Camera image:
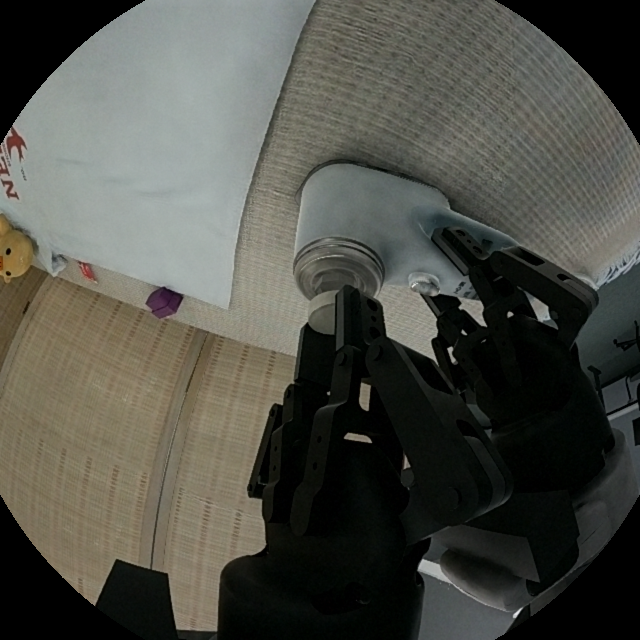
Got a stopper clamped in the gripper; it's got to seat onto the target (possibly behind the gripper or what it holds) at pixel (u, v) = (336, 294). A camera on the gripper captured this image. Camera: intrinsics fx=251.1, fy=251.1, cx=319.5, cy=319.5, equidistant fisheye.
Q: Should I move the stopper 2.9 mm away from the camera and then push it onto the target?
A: Not yet. That move goes the wrong way. Tilt the stopper's rear end 11.3 deg left and 2.8 deg away from the camera, pivoting on its leading end. Shift the stopper 2.9 mm toward the camera. Then guide it straight on.
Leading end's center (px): (334, 308)
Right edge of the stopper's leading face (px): (360, 307)
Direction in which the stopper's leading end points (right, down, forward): [-0.06, -0.82, 0.57]
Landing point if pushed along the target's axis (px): (335, 297)
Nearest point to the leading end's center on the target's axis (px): (334, 305)
